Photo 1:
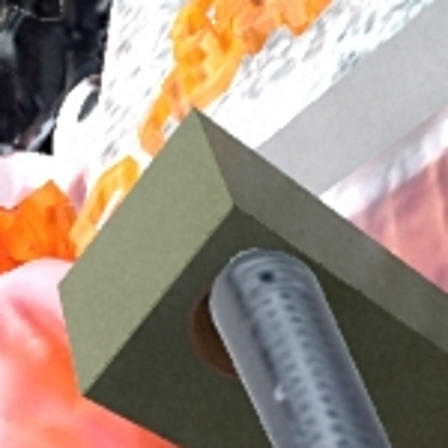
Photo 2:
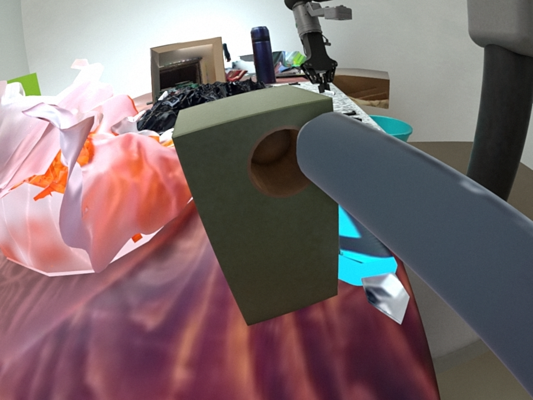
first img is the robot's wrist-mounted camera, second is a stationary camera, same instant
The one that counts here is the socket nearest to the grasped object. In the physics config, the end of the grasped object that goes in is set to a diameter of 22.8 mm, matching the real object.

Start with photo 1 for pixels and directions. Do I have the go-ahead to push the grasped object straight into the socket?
Not yet. Shift the grasped object 4.7 mm to the left and 12.5 mm further from the camera. Then guide it straight in.
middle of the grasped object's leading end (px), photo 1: (256, 279)
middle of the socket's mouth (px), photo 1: (252, 327)
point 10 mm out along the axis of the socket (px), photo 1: (261, 351)
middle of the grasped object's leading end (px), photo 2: (315, 139)
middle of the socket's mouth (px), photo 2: (285, 163)
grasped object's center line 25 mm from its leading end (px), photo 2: (356, 166)
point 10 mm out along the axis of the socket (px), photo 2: (295, 175)
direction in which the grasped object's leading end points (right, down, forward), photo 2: [-0.27, -0.47, 0.84]
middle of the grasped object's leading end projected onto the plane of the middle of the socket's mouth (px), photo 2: (311, 136)
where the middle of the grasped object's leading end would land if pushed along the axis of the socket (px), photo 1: (253, 271)

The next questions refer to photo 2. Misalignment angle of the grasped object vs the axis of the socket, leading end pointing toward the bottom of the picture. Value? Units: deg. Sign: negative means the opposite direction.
1
